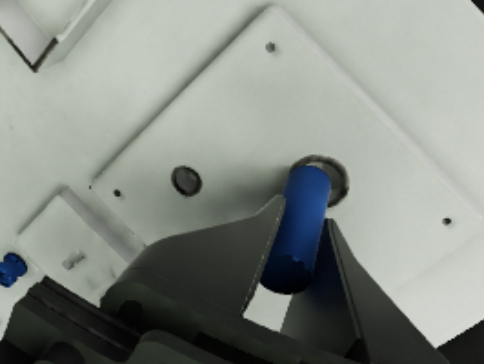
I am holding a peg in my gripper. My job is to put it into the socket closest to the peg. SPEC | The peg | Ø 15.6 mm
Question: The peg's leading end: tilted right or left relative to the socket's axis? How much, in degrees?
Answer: 0°
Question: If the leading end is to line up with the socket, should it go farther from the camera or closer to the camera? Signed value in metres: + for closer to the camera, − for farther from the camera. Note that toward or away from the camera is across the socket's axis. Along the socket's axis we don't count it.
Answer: -0.0003
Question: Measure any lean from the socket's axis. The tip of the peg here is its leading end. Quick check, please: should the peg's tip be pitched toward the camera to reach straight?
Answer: No
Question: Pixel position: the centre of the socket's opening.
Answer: (318, 183)
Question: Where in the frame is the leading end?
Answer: (308, 183)
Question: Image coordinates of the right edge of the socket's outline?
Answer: (342, 189)
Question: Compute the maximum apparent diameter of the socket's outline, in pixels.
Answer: 49
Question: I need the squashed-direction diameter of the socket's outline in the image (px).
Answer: 42
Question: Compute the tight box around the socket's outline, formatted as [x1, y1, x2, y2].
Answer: [294, 162, 342, 204]
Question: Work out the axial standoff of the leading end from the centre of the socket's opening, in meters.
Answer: 0.0017
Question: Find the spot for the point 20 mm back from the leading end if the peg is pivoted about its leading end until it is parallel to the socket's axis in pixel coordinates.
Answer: (300, 212)
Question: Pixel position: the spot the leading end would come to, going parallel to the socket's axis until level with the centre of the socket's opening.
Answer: (309, 181)
